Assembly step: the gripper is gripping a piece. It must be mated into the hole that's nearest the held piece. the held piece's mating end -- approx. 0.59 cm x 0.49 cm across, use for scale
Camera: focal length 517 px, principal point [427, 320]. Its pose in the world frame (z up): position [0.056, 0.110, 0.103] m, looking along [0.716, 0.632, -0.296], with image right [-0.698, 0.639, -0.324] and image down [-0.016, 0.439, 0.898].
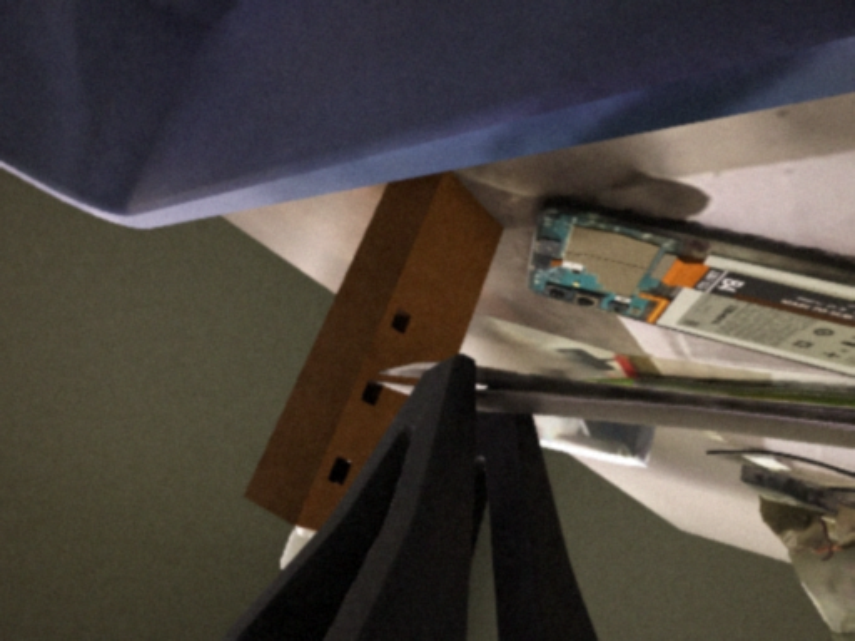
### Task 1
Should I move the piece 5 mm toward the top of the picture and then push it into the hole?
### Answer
No. That move goes the wrong way. Swing the piece's tail end 22° further from the camera, pivoting on its leading end. Shift the piece 5 mm toward the bottom of the picture. Then push it straight in.
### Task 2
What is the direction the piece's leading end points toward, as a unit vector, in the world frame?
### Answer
[0.93, 0.37, -0.09]
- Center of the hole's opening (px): [372, 392]
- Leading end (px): [376, 376]
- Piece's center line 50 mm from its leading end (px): [444, 384]
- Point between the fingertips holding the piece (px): [474, 376]
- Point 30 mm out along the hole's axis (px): [443, 405]
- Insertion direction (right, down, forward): [-0.70, -0.02, 0.72]
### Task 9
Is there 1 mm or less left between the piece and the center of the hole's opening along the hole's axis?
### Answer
Yes
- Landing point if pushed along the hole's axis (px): [375, 376]
